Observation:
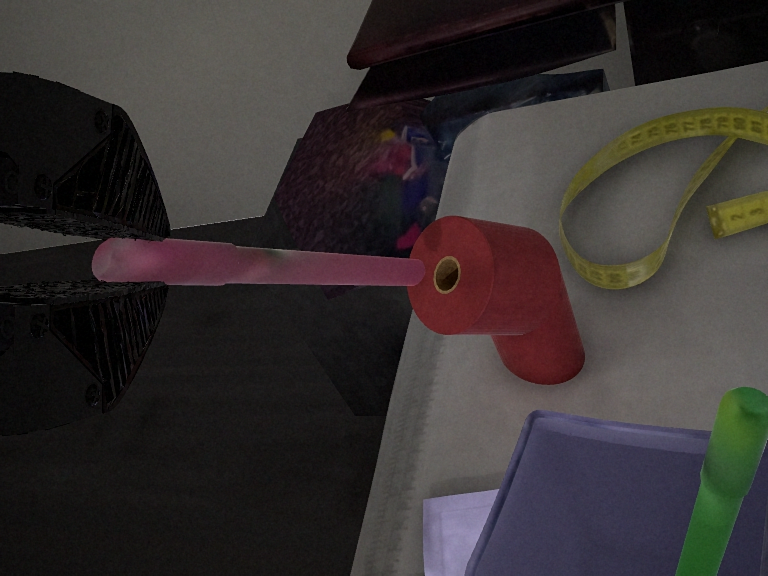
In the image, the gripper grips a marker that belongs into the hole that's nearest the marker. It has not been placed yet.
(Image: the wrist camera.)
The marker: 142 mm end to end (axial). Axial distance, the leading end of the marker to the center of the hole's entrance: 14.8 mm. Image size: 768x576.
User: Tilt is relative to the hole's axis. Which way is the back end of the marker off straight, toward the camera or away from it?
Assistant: Toward the camera, by 12°.
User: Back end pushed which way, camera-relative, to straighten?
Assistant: Away from the camera.
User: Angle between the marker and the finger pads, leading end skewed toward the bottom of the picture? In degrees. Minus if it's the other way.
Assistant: 0
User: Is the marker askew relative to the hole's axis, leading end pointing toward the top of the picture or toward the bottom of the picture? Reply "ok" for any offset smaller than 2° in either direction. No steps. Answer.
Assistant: ok
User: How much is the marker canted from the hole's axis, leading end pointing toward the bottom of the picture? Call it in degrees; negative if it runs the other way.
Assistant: -1
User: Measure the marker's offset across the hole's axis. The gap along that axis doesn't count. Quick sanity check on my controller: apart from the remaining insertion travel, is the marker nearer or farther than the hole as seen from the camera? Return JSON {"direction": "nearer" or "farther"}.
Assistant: {"direction": "farther"}
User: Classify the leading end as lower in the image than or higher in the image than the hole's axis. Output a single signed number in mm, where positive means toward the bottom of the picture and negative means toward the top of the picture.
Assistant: -0.1
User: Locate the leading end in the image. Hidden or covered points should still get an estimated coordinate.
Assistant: (418, 272)
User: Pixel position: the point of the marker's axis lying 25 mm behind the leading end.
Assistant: (382, 270)
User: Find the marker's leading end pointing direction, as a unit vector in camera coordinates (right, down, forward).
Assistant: [0.60, 0.01, 0.80]
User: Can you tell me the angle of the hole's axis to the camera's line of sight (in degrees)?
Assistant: 44
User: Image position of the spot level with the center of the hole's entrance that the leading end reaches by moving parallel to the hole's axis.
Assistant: (443, 274)
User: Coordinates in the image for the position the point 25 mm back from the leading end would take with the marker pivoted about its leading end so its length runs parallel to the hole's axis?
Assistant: (372, 268)
